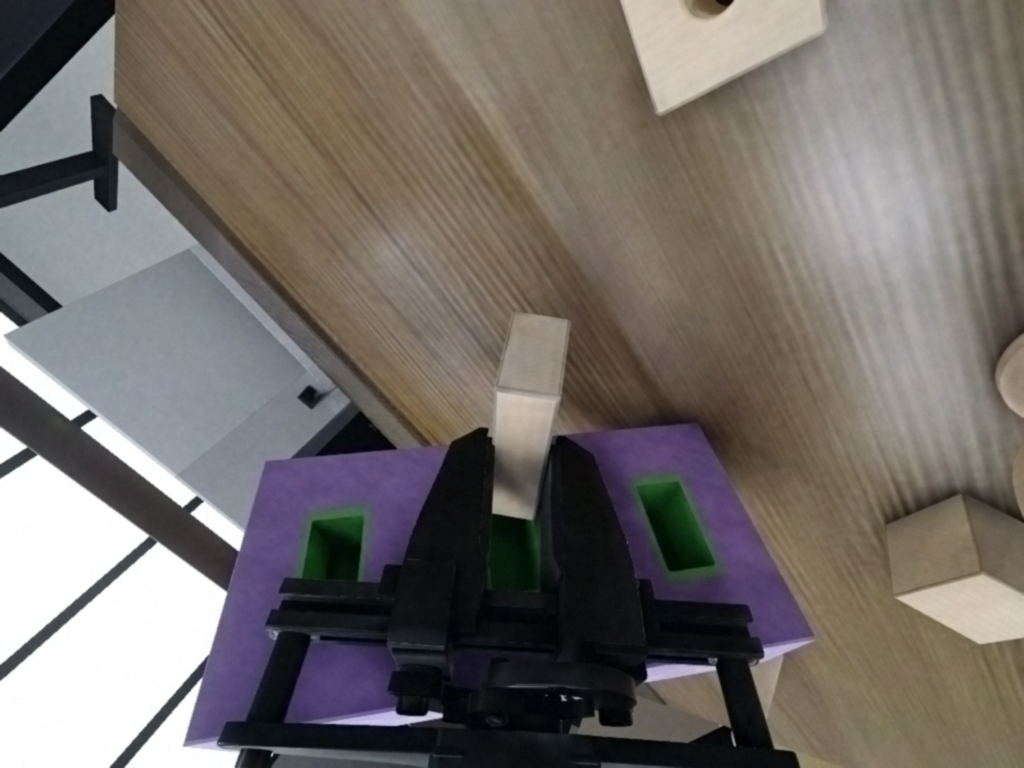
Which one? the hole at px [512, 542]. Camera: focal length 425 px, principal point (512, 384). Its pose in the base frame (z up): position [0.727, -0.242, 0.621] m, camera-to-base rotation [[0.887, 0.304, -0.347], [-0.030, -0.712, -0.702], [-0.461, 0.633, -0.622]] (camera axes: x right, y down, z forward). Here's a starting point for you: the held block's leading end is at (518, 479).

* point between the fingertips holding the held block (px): (520, 457)
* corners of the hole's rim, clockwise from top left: (482, 502), (529, 497), (546, 588), (492, 596)
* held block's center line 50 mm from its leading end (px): (531, 380)
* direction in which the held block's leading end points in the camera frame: [-0.06, 0.68, 0.73]
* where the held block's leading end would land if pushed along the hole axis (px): (517, 484)
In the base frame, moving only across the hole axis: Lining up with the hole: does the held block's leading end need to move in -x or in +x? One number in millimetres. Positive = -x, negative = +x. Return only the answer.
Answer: -7.9
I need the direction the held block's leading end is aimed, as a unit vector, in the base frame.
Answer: [-0.10, -1.00, 0.00]
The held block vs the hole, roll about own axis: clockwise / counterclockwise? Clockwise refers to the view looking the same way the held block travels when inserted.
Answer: clockwise
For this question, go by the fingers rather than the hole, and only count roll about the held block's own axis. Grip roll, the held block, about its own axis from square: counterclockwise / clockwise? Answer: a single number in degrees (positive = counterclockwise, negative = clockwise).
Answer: -7
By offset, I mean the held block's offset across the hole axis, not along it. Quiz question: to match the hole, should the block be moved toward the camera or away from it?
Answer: Toward it
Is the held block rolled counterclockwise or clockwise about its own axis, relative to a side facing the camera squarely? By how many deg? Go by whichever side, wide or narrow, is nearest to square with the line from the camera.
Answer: clockwise, 2 deg
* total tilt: 0 deg
